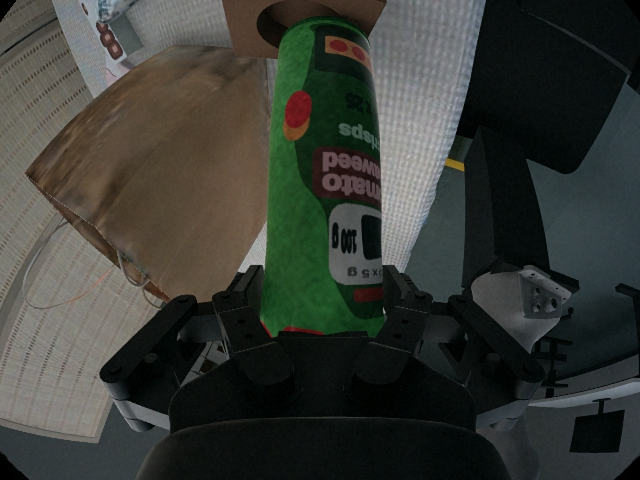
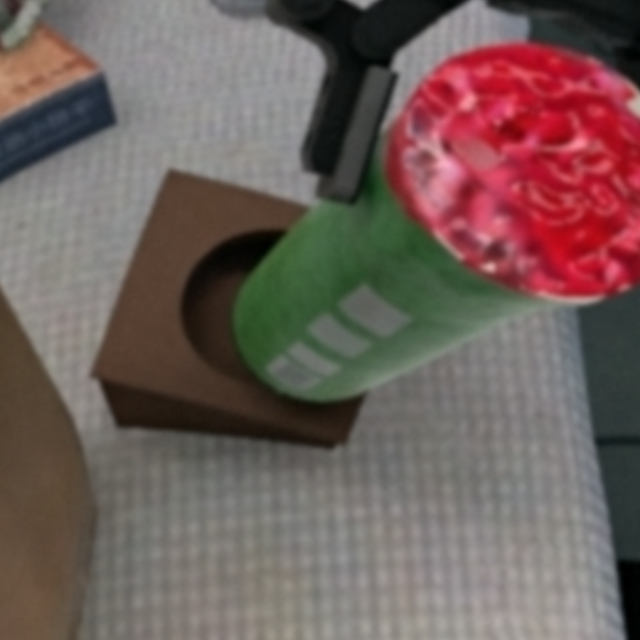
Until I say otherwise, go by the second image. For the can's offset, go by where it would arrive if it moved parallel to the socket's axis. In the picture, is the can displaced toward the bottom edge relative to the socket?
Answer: Yes

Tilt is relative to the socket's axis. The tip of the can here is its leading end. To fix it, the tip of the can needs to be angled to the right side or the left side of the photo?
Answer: It needs to be angled to the right side.

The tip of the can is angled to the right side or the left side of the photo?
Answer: It is angled to the left side.

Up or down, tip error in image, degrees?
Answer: Down 7°

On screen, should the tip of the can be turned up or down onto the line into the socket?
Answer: up

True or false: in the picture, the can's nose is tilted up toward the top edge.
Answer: False

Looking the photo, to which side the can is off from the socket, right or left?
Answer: Right

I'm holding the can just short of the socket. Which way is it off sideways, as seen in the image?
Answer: Right.

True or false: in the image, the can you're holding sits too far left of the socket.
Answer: False
